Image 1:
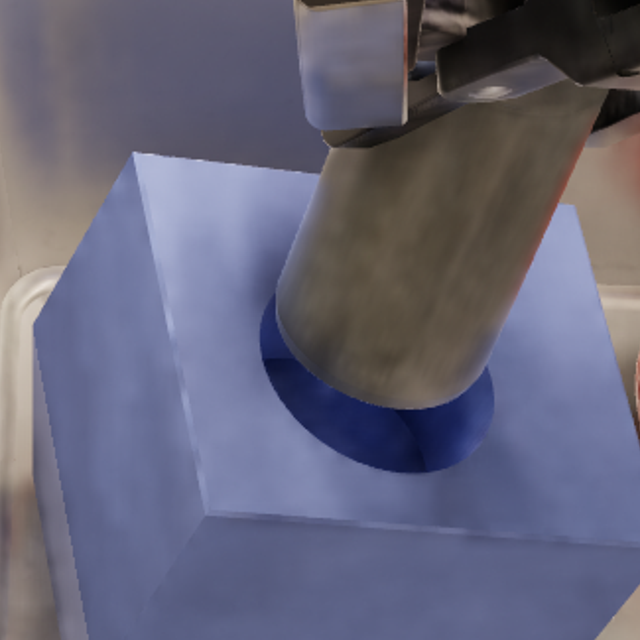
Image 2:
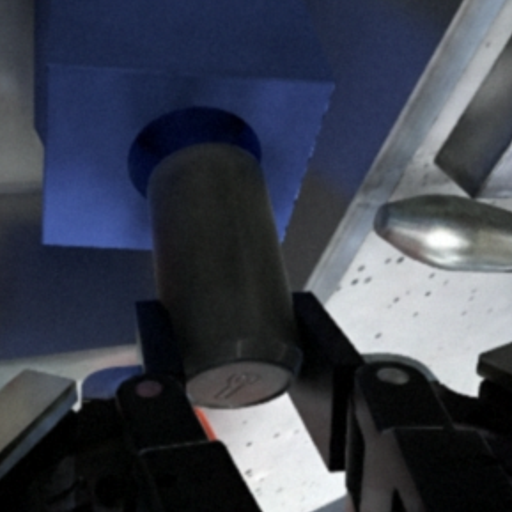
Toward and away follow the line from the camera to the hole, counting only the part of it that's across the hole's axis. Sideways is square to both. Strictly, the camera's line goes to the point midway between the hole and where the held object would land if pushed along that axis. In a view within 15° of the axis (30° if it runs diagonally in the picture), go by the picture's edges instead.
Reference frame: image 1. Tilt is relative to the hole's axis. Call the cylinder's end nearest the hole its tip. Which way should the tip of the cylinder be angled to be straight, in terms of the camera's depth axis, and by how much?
Away from the camera, 6°
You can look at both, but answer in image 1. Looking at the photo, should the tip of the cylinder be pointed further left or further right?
It should be pointed further left.
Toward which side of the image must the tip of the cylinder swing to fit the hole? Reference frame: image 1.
Left
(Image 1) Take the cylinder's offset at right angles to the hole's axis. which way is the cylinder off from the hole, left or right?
left
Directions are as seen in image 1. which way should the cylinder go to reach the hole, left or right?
right
